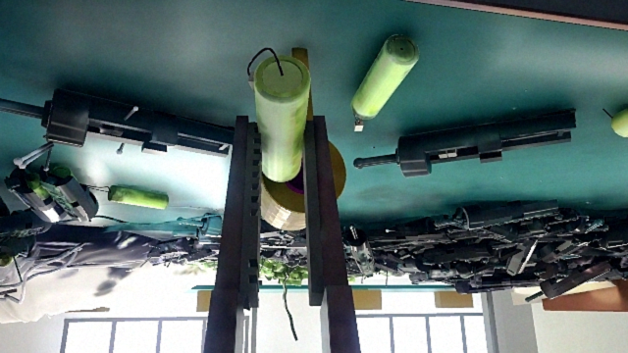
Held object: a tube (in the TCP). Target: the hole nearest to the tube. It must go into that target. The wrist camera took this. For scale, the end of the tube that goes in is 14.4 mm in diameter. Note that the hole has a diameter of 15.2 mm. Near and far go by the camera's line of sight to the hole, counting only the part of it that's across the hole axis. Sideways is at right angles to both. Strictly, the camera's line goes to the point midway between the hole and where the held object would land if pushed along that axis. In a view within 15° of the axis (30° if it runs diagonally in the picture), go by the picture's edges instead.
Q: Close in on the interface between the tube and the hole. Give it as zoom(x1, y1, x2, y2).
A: zoom(210, 80, 360, 230)
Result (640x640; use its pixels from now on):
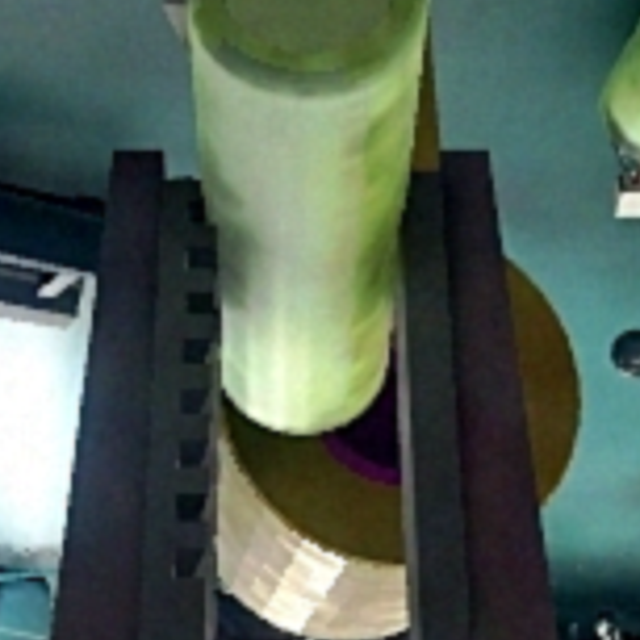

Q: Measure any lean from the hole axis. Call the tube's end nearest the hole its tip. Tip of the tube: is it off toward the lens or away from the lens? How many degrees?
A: Toward the lens, 5°

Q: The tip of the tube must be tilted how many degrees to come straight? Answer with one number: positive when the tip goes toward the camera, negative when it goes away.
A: -5°

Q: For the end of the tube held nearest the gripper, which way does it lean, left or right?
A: left

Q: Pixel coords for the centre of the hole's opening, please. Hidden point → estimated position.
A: (403, 386)

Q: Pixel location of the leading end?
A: (302, 361)

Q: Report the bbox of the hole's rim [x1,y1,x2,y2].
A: [318, 305, 487, 470]

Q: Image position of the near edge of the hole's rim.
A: (368, 461)

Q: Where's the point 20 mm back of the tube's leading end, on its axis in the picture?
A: (304, 245)

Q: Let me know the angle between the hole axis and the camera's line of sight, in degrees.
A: 20

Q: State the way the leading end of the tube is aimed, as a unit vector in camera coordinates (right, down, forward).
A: [-0.08, 0.42, 0.91]

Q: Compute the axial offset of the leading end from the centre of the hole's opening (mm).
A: 4.4

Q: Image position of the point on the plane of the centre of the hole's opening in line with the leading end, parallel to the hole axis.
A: (296, 377)

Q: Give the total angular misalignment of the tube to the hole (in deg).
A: 10
